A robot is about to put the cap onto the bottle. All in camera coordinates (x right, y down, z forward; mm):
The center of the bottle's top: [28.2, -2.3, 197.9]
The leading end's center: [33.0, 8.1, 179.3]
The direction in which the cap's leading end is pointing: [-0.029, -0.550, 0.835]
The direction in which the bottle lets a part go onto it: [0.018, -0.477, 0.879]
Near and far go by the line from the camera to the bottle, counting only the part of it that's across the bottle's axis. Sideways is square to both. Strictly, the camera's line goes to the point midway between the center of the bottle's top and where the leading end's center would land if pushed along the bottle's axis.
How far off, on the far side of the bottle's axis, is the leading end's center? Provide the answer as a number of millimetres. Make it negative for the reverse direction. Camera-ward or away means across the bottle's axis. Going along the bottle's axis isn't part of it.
1.7
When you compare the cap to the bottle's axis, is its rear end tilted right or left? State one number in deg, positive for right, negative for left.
1
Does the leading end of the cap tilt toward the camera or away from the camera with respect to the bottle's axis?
Toward
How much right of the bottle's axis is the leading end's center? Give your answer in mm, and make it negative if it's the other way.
4.9
